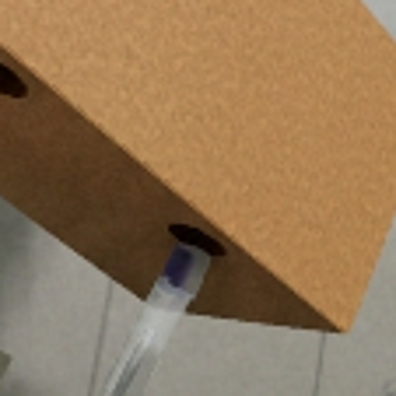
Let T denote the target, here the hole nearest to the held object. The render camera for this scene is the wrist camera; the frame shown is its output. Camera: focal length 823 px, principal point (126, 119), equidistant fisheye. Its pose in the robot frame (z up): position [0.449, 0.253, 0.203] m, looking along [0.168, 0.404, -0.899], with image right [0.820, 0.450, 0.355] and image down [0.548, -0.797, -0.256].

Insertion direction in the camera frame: [0.45, -0.80, 0.40]
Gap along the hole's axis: 0.0 mm
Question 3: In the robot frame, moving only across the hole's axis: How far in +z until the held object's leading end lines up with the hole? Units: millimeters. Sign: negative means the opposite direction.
+6.2
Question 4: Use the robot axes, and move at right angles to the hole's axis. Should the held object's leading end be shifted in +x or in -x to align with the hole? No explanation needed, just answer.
-x
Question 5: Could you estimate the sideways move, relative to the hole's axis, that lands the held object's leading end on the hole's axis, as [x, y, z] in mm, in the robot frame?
[-2.4, 0.0, 6.2]
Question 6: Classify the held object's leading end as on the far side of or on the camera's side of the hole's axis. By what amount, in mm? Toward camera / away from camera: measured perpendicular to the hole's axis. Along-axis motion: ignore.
Far side, 6.6 mm
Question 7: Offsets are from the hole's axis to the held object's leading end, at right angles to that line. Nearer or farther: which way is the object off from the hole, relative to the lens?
Farther
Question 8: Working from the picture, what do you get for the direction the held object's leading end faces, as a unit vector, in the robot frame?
[0.01, 1.00, -0.01]
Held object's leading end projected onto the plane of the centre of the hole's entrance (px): (193, 250)
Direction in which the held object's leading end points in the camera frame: [0.45, -0.79, 0.42]
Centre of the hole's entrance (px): (197, 240)
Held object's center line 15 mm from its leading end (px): (159, 317)
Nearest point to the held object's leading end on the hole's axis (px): (197, 240)
